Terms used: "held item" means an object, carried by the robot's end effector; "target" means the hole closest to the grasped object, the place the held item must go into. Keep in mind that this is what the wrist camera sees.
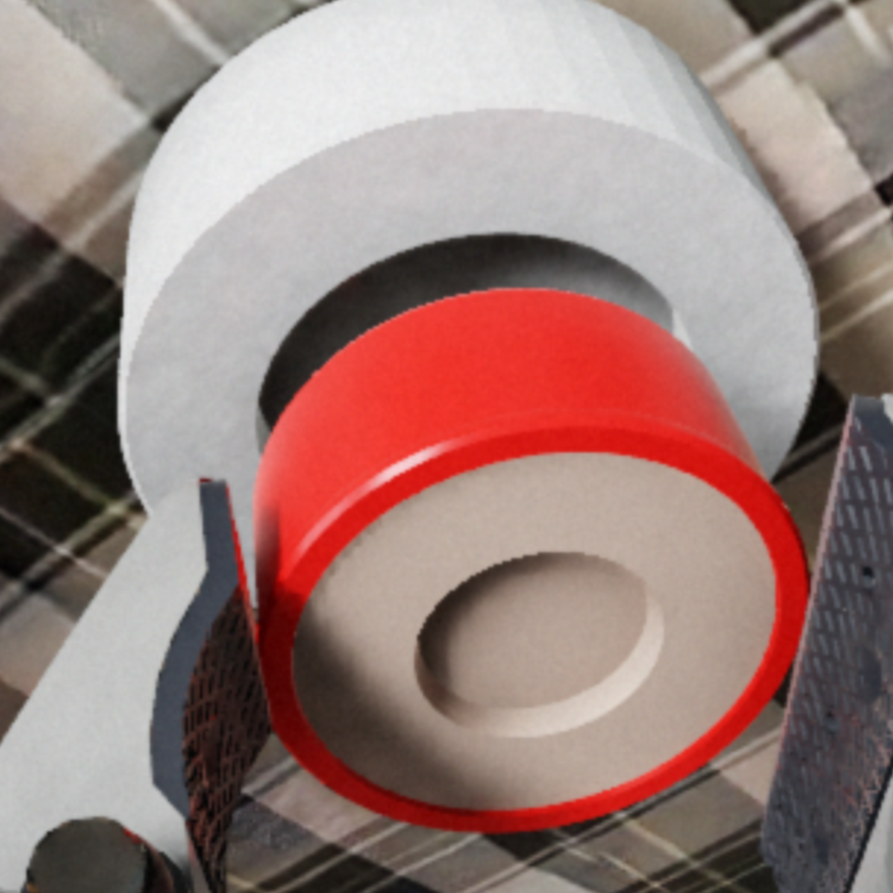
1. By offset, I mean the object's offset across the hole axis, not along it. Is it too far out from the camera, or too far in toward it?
Too far in toward the camera, 6 mm.
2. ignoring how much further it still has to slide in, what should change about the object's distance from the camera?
make it farther
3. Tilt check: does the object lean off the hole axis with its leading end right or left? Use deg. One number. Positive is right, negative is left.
-1.3
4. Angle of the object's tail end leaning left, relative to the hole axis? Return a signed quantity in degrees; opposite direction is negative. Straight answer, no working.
-1.3
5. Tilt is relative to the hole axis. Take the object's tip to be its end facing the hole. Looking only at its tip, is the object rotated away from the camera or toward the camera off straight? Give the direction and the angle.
Away from the camera, 7.2°
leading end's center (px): (498, 495)
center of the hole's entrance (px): (479, 418)
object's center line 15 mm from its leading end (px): (523, 588)
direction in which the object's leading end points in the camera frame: [-0.19, -0.61, 0.77]
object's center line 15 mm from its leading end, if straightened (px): (523, 602)
